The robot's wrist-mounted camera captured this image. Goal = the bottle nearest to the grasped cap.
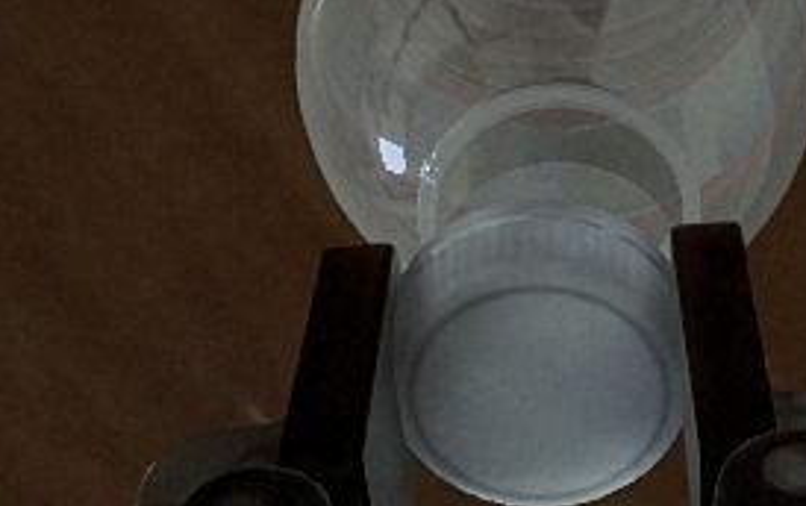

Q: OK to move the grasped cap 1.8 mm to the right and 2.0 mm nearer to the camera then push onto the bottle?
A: Yes. It's already straight, so go ahead.
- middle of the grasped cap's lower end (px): [540, 326]
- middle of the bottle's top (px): [559, 270]
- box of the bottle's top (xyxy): [435, 161, 683, 372]
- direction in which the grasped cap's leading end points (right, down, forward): [-0.02, -0.56, 0.83]
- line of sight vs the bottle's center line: 32°
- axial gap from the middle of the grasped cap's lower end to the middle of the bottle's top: 7.1 mm
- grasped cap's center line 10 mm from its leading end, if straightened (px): [539, 386]
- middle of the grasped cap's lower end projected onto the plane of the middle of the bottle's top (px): [541, 287]
